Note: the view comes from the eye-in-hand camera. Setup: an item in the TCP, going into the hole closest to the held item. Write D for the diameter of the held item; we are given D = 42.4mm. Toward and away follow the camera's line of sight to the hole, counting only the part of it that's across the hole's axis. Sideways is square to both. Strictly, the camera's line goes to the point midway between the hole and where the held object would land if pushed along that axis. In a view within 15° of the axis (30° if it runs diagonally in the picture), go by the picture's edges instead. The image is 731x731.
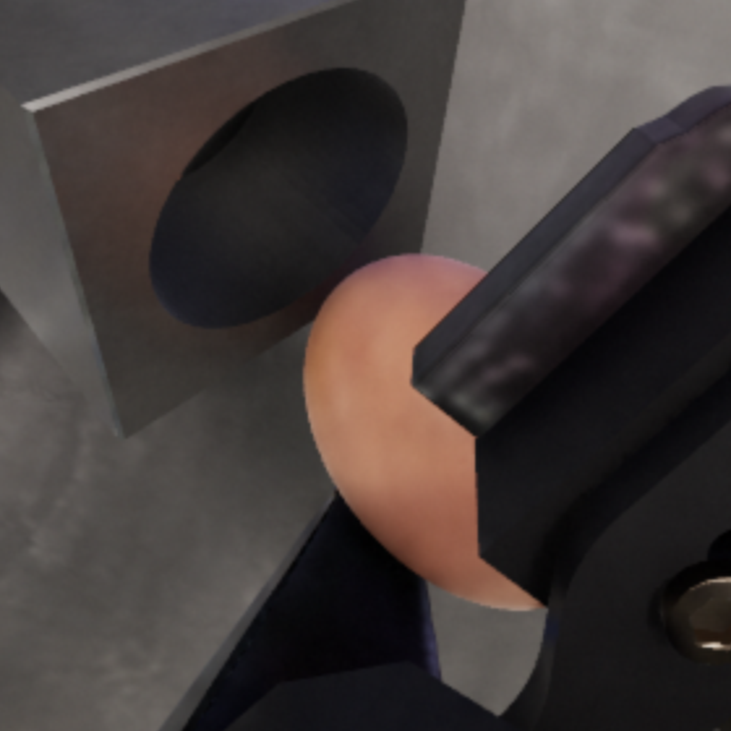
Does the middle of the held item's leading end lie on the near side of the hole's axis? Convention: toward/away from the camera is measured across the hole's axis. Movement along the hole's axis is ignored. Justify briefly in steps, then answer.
Leading end at (353, 283), hole at (293, 206)
Gap along the axis ≈ 1.0 mm
Pushed straight in, it lands at (349, 280)
Its miss has a component of 90.8 px to the far side
Scale that way ≈ 3.26 px/mm
Offset = 90.8 / 3.26 = 27.9 mm
=> no
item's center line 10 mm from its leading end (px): (387, 326)
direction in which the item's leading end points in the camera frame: [-0.62, -0.69, 0.37]
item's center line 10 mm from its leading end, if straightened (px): (392, 319)
